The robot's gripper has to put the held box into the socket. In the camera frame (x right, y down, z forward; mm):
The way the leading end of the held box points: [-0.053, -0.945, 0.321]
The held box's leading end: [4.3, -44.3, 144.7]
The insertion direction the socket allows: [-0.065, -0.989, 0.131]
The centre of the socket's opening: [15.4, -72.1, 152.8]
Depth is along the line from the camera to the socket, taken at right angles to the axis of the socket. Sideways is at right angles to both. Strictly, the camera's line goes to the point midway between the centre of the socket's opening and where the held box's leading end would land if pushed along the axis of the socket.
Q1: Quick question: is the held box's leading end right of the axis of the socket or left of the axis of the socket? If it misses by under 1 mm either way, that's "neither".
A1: Left

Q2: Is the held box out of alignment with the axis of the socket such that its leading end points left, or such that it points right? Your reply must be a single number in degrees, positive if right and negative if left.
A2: -1

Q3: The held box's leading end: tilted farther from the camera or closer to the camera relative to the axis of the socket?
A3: Farther

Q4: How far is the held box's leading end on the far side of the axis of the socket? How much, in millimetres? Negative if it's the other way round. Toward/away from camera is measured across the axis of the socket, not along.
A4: -5.7
